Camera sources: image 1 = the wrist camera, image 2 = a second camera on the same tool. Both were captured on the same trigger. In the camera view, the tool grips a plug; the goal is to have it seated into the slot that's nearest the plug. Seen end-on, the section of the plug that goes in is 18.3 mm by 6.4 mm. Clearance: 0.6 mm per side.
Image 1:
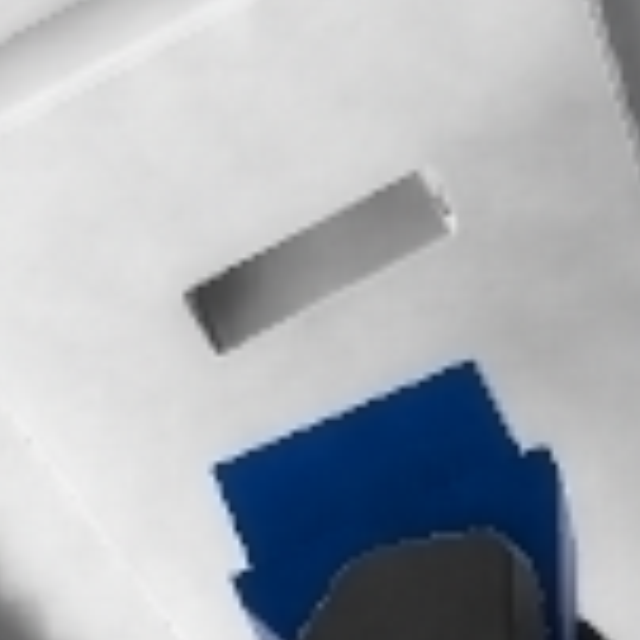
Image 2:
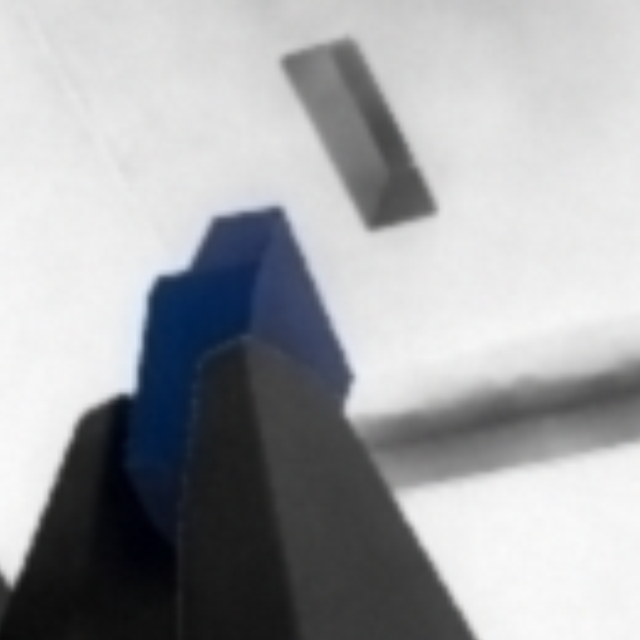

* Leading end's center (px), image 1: (351, 441)
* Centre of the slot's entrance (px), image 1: (322, 263)
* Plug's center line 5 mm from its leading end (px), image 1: (377, 497)
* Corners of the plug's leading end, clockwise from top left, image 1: (210, 466), (473, 357), (488, 417), (234, 522)
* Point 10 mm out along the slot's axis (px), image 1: (370, 358)
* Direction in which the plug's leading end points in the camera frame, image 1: [-0.32, -0.76, 0.56]
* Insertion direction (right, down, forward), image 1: [-0.33, -0.75, 0.58]
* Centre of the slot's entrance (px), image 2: (360, 136)
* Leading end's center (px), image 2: (284, 299)
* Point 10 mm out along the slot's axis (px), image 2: (334, 196)
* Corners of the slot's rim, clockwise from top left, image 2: (277, 58), (352, 34), (440, 212), (367, 231)
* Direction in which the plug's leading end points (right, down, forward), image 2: [0.26, -0.54, 0.80]
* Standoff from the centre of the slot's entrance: 19.1 mm
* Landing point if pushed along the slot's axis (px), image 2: (337, 178)
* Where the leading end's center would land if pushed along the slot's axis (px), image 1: (260, 251)
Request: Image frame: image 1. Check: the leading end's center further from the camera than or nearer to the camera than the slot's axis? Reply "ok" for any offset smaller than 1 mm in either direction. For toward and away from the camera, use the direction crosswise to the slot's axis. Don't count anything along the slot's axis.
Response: Nearer
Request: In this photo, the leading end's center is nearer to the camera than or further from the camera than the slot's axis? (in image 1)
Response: Nearer
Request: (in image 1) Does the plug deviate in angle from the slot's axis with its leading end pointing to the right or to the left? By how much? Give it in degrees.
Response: 1 degree right
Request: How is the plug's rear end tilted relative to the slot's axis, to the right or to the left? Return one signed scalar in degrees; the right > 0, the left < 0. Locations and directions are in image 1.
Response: -1
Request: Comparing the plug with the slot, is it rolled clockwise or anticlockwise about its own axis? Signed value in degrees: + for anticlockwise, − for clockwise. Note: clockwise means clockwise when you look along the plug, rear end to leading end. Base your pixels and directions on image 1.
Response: -6
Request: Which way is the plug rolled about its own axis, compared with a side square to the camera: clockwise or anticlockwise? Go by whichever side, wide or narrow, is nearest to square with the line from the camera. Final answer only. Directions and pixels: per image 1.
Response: Clockwise
